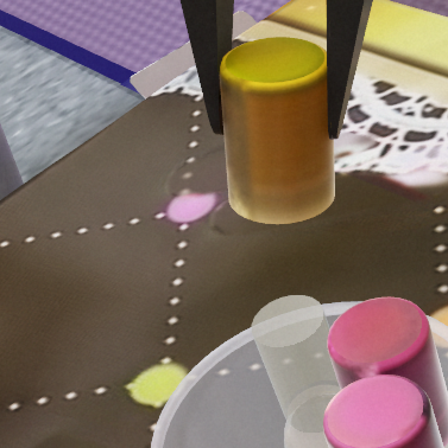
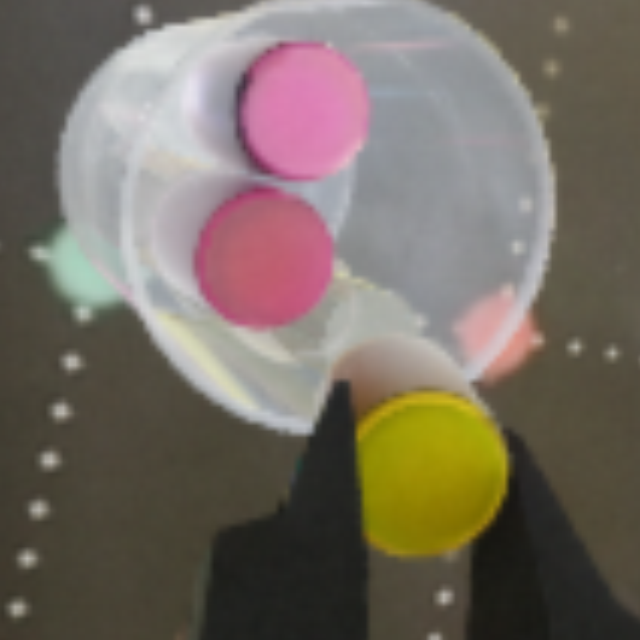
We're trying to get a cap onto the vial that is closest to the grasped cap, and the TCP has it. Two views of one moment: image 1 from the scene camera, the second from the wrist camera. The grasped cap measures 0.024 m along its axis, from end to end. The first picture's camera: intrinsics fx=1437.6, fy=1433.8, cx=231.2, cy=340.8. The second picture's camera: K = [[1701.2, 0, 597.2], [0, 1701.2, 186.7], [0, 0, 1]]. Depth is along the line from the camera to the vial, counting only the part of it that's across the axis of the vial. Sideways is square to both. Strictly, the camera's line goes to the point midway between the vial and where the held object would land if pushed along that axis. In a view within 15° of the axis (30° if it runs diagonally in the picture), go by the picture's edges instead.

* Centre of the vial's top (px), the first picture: (287, 320)
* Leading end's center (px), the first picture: (281, 195)
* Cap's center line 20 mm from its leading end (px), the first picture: (275, 81)
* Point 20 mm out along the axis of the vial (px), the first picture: (254, 229)
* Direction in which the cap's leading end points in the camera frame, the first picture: [0.07, 0.79, 0.61]
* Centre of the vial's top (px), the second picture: (372, 341)
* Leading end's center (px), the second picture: (392, 410)
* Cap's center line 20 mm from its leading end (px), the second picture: (419, 465)
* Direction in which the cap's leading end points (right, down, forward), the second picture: [-0.25, -0.14, 0.96]
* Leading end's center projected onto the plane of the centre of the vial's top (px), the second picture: (326, 372)
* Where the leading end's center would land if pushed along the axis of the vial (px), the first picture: (316, 296)
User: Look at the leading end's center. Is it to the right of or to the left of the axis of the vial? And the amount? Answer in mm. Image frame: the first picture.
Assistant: Right, 6 mm
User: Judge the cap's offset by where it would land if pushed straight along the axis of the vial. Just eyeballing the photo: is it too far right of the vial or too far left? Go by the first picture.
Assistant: It's too far right.
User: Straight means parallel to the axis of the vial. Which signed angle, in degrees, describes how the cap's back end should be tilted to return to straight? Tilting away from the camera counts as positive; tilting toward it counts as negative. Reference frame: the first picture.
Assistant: -3°
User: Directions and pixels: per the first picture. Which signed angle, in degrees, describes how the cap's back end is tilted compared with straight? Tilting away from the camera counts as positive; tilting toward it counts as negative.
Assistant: +3°
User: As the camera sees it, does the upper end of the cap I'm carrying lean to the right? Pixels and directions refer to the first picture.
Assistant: Yes
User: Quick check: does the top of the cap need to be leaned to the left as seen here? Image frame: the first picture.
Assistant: Yes.
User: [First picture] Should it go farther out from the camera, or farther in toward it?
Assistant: Farther in toward the camera, 3 mm.
